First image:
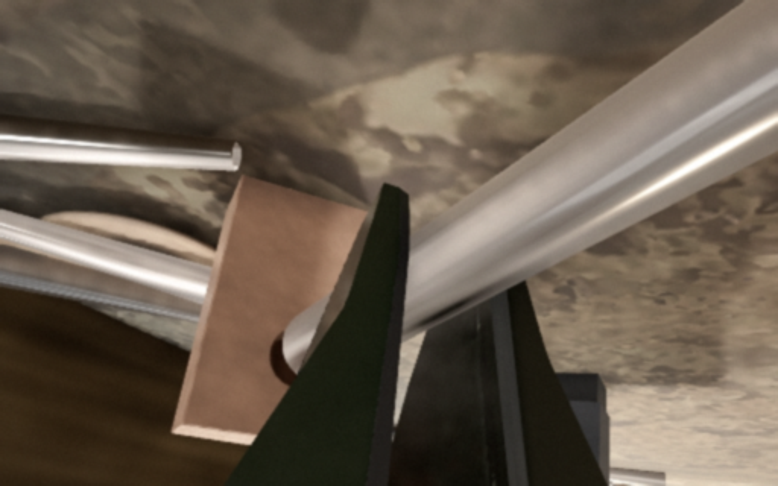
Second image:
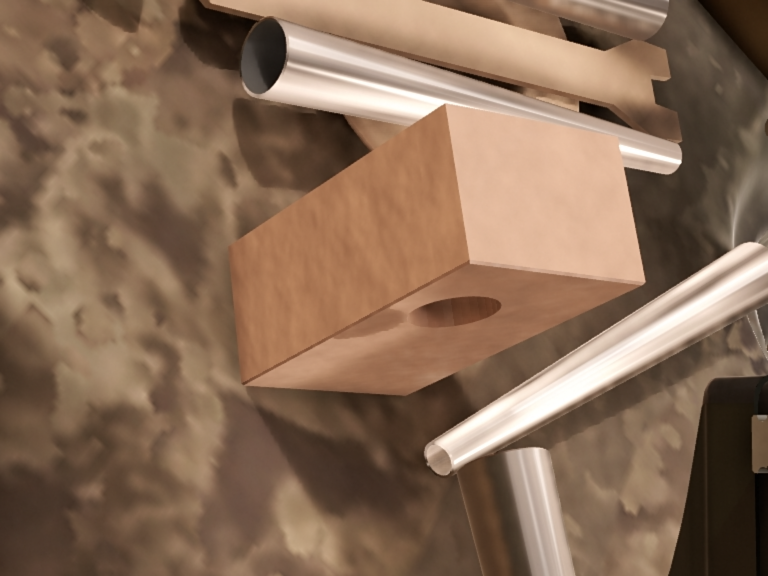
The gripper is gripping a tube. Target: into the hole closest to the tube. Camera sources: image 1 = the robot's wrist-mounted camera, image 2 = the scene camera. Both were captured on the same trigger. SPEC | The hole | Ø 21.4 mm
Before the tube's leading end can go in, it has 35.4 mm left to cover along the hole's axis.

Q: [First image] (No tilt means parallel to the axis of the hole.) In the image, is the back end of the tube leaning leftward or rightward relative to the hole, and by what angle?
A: Leftward, 3.0°
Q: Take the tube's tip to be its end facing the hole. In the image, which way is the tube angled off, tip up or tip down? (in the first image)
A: Tip up
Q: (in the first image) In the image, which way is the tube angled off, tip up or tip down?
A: Tip up
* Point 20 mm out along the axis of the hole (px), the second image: (467, 397)
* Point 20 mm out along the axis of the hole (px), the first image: (318, 345)
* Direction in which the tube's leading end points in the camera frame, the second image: [-0.20, -0.92, 0.33]
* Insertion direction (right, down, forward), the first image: [-0.39, 0.34, 0.86]
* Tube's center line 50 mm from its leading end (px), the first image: (374, 311)
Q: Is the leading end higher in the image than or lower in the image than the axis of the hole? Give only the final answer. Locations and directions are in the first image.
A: Lower
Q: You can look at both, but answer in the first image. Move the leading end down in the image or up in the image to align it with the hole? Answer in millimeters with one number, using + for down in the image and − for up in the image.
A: -3.3
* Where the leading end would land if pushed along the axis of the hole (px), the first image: (287, 365)
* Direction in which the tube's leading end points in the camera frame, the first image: [-0.34, 0.30, 0.89]
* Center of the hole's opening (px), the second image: (454, 312)
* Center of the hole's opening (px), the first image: (300, 356)
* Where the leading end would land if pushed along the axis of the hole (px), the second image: (478, 308)
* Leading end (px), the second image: (502, 461)
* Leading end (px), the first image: (318, 345)
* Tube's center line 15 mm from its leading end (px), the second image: (518, 528)
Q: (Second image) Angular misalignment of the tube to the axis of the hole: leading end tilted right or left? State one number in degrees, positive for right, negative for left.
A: -4.1
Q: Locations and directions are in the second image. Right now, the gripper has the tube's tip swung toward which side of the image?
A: Left
